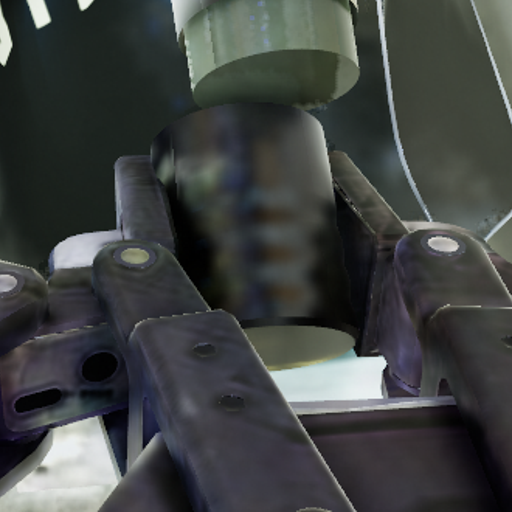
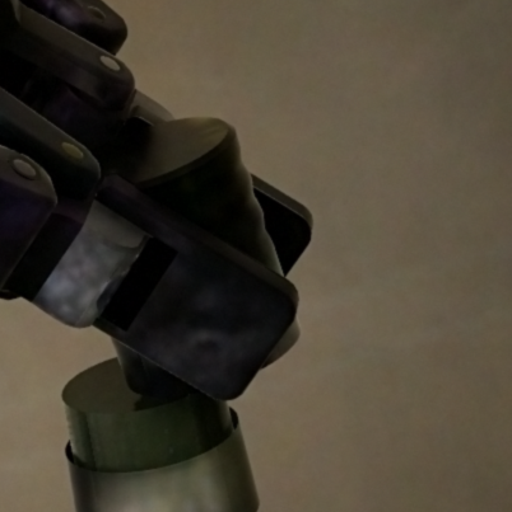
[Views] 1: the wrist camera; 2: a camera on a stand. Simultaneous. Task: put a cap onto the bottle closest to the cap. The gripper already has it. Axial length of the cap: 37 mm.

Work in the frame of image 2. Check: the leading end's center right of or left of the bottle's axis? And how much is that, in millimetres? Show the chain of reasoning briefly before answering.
Leading end at (213, 354), bottle at (140, 380)
Gap along the axis ≈ 4.8 mm
Pushed straight on, it lands at (218, 380)
Its miss has a component of 76.9 px right
Scale that way ≈ 5.88 px/mm
Offset = 76.9 / 5.88 = 13.1 mm
So: 13.1 mm right
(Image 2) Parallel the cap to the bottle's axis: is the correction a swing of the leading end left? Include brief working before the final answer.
Leading end at (213, 354)
30 mm back along its center line: (158, 193)
If it were straight, that would be at (179, 188)
The difference has a component of 21.4 px left
At about 6.06 px/mm, that's 21.4 / 6.06 = 3.5 mm
Its back end leans asin(3.5 / 30) = 7° that way, so its leading end points right
So: Yes
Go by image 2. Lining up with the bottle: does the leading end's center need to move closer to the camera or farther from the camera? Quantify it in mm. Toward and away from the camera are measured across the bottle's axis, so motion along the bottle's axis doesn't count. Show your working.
Image 2: leading end at (213, 354), bottle at (140, 380)
Image 1: leading end at (235, 145), bottle at (275, 86)
Let g be the gap along the axis, d the offset away from image 2's camera, and s the offset to the right in image 2
s ≈ 13.1 mm
In image 2 it looks 1.7 mm out along the axis: 0.93 g + 0.36 d = 1.7
In image 1 it looks -8.3 mm across the axis (right is positive): 1.0 d - 0.06 s = -8.3
Solving: g = 4.7 mm, d = -7.5 mm
So: 7.5 mm farther
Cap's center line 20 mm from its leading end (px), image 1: (249, 249)
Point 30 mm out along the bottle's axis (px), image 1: (300, 262)
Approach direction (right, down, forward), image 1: [-0.05, -0.93, 0.37]
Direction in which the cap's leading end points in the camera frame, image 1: [-0.04, -0.88, 0.47]
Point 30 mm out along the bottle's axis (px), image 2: (105, 217)
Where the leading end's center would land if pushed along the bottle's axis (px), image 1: (232, 121)
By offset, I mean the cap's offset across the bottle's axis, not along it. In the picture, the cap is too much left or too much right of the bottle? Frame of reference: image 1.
Too much left
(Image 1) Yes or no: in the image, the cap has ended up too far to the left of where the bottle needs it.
Yes
